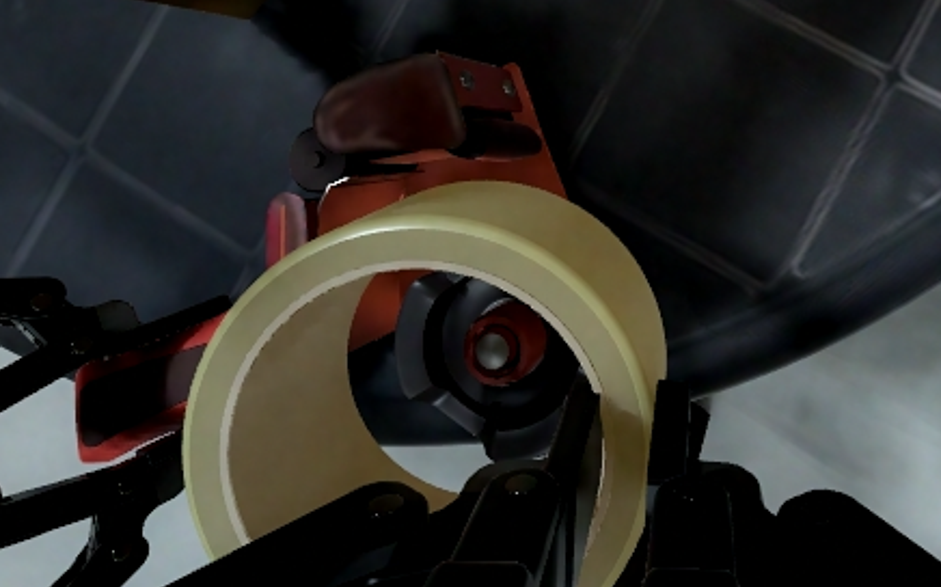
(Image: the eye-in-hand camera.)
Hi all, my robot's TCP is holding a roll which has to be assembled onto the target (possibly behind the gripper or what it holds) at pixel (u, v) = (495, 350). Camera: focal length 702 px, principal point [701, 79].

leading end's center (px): [487, 357]
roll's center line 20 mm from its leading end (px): [463, 391]
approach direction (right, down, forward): [0.12, 0.09, 0.99]
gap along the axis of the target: 32 mm
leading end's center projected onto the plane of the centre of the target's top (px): [529, 327]
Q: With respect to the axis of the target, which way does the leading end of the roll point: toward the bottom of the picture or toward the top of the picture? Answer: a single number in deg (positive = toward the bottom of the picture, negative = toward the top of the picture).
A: -6
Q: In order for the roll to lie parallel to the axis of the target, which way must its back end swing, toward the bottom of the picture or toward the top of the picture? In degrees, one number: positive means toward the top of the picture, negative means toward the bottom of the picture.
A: 6
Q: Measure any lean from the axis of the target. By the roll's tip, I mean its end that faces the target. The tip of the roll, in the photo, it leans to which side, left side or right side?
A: left
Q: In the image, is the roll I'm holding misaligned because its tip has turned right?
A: No
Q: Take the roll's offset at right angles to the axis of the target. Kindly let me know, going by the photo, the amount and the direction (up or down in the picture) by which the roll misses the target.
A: Up, 8 mm
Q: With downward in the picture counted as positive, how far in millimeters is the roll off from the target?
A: -8 mm
